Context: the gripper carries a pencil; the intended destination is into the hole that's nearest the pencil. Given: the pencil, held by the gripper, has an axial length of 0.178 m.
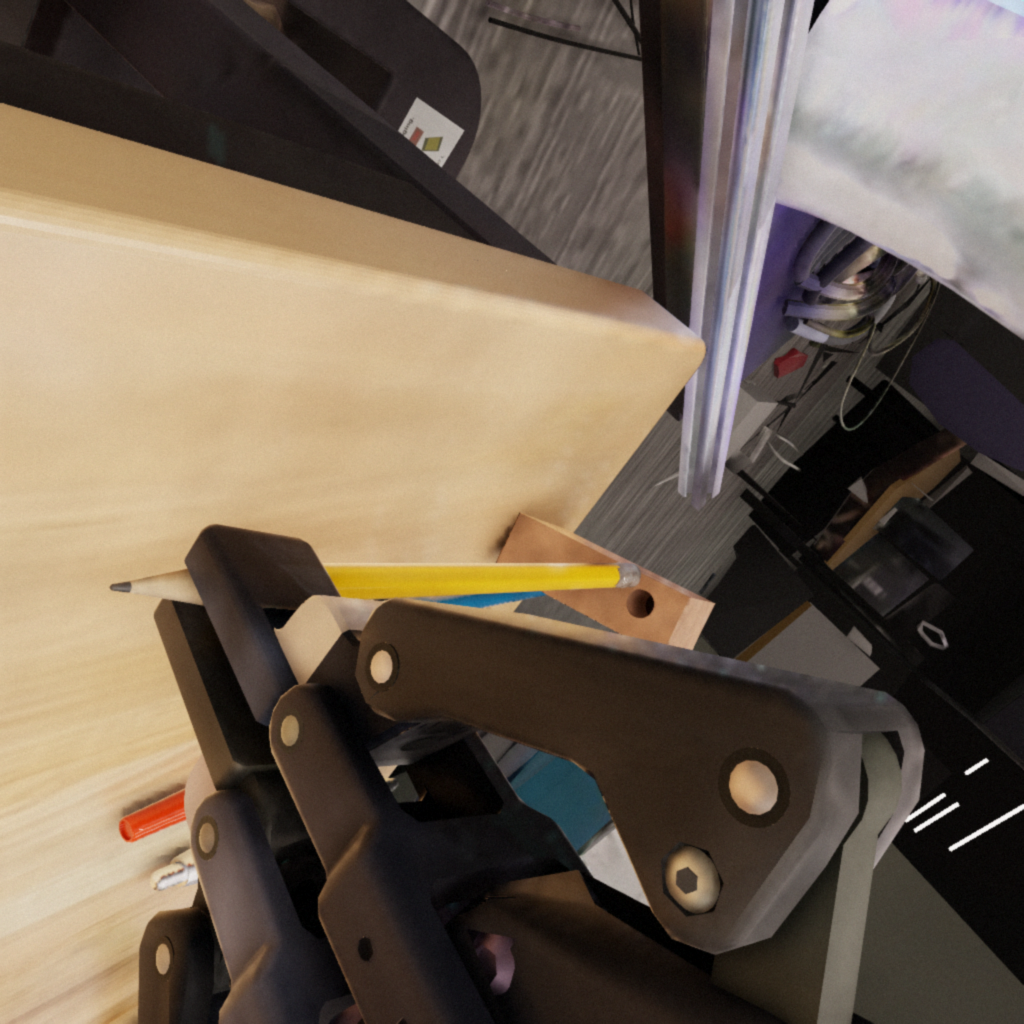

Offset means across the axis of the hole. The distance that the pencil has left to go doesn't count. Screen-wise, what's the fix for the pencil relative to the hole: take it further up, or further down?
Take it further down on the screen.
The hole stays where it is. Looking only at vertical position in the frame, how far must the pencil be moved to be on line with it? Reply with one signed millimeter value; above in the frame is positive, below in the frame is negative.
-9 mm
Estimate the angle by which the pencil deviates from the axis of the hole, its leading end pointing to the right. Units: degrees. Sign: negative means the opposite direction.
11.2
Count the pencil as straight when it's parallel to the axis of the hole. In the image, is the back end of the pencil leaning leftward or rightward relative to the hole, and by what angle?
Leftward, 11.2°
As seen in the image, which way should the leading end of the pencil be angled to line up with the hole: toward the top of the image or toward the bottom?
bottom
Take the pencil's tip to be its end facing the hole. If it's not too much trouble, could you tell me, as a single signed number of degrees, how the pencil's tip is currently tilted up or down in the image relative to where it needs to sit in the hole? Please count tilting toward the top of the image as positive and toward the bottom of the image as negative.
+4.1°
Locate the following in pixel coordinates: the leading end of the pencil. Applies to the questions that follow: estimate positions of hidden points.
(629, 575)
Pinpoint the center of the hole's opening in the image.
(640, 603)
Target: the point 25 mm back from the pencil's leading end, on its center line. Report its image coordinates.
(592, 576)
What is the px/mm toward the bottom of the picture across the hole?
3.0
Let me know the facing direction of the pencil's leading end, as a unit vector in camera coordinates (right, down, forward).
[0.55, 0.05, 0.83]
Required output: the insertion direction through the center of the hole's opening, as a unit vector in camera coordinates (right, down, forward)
[0.38, 0.13, 0.92]
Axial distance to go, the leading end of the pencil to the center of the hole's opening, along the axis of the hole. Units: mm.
Can't tell exactly when looking along the axis: about 0 to 20 mm. A look from the side would help.
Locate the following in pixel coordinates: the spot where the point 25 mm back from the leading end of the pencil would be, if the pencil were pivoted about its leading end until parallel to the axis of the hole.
(608, 569)
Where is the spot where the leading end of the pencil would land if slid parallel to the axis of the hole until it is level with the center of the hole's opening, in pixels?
(639, 577)
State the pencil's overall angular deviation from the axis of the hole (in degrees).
11.9
